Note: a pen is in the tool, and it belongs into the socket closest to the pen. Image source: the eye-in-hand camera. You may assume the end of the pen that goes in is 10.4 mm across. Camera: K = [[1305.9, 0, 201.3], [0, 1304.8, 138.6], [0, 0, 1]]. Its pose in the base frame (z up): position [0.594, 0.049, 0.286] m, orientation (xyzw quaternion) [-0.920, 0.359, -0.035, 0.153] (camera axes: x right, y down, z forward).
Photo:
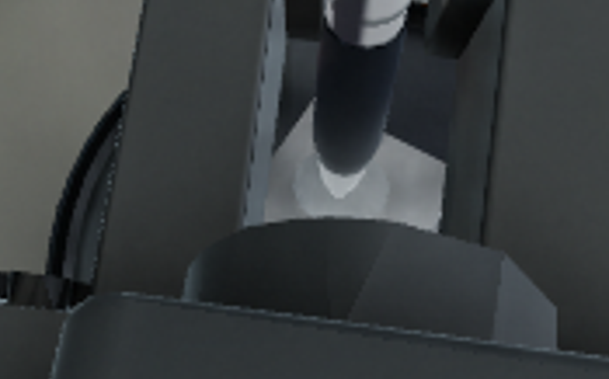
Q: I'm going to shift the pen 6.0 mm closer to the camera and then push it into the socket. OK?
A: No. That move goes the wrong way. Swing the pen's rear end 7° farther from the camera, pivoting on its leading end. Shift the pen 6.0 mm farther from the camera. Then guide it straight in.

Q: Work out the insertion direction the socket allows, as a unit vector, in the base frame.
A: [-0.22, -0.19, -0.96]

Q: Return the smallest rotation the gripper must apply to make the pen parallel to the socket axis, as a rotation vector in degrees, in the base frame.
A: [-5, 6, 0]

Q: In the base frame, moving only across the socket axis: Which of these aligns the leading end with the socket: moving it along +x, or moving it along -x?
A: +x
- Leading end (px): (338, 190)
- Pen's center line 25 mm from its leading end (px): (349, 116)
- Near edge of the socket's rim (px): (335, 226)
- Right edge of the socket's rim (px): (388, 193)
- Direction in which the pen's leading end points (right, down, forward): [0.03, 0.46, 0.89]
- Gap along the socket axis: 7.7 mm
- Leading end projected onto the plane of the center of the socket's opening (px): (334, 215)
